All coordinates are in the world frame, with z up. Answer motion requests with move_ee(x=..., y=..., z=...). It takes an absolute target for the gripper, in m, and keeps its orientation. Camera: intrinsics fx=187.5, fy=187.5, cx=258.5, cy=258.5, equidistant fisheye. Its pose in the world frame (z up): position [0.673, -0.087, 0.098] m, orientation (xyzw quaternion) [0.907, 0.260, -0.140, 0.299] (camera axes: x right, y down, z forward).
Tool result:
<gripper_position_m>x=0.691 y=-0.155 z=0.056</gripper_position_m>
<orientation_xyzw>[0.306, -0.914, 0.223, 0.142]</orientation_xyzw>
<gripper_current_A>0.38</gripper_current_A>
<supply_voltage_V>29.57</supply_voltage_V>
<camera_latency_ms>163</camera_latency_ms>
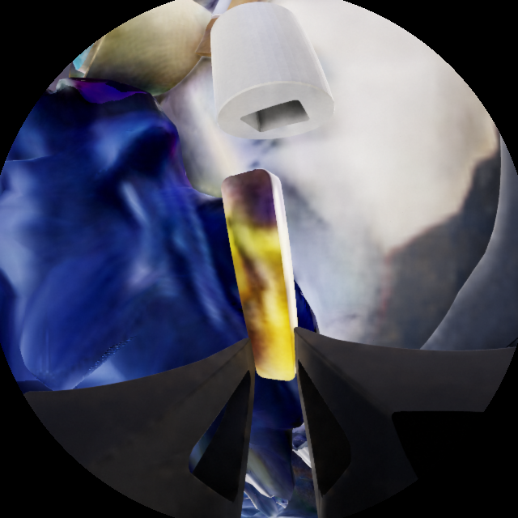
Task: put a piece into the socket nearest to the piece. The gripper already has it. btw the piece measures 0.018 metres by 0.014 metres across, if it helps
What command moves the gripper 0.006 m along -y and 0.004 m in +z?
move_ee(x=0.691, y=-0.161, z=0.060)
